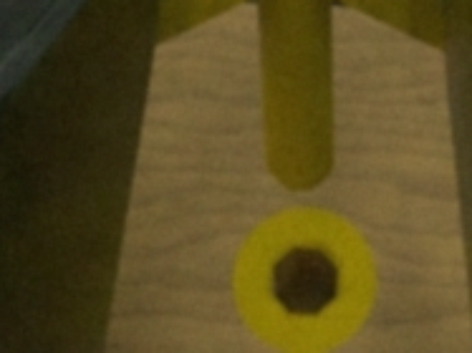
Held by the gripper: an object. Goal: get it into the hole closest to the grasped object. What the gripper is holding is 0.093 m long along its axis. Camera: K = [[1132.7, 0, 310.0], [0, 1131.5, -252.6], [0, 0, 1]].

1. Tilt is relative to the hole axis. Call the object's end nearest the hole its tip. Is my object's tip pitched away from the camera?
No.
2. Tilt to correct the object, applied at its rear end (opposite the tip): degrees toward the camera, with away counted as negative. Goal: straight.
15°
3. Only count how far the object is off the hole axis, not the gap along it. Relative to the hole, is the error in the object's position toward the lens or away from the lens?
Away from the lens
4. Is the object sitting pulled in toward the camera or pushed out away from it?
Pushed out away from the camera, 2.7 mm.
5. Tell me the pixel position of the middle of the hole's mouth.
[304, 277]
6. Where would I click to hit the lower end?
[300, 171]
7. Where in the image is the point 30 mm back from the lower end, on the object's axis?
[295, 16]
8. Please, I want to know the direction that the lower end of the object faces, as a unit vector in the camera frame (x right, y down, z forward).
[0.02, 0.89, 0.47]
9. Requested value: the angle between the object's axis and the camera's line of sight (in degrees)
42 degrees
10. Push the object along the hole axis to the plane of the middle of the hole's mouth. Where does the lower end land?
[305, 261]
